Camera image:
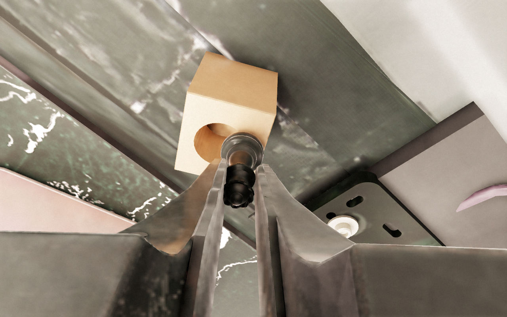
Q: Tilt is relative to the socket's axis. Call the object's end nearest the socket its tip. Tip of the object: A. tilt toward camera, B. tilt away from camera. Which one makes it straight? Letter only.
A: A
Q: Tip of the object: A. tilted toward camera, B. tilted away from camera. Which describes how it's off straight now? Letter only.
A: B
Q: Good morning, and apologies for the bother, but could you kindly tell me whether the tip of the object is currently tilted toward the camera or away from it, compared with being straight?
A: Away
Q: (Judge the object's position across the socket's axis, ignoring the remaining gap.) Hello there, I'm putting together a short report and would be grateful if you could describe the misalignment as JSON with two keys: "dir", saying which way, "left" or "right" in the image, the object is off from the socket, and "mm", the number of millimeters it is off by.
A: {"dir": "right", "mm": 10.9}
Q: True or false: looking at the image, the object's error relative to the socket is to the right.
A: True
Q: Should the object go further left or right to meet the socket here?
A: left
